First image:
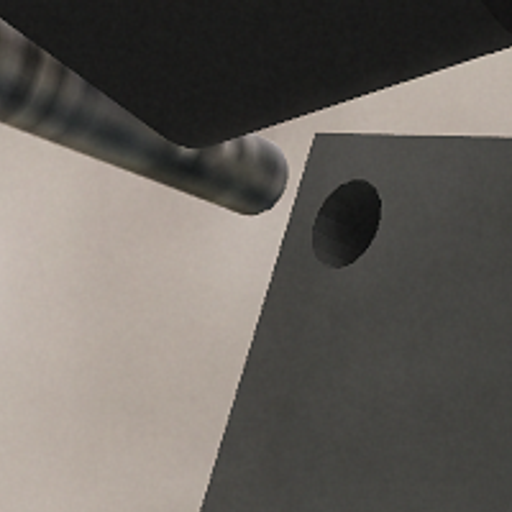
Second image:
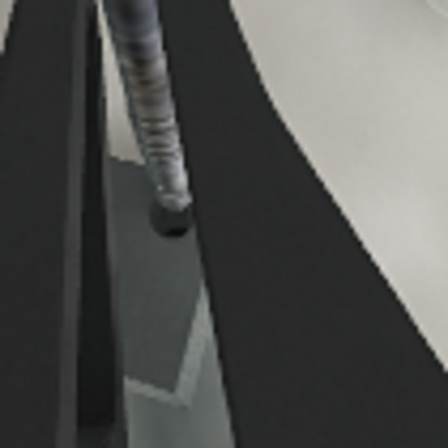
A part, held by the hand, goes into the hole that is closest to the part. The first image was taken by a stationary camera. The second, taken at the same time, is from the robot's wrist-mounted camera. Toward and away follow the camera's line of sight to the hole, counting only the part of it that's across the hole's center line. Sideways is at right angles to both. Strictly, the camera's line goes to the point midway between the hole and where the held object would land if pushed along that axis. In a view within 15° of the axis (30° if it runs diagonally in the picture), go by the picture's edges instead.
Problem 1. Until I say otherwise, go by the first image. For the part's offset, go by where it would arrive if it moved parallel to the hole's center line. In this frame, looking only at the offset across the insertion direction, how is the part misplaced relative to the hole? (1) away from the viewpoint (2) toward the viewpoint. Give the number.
1

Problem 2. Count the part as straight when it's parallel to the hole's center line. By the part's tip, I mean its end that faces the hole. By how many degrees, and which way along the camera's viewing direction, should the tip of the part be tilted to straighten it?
2° away from the camera
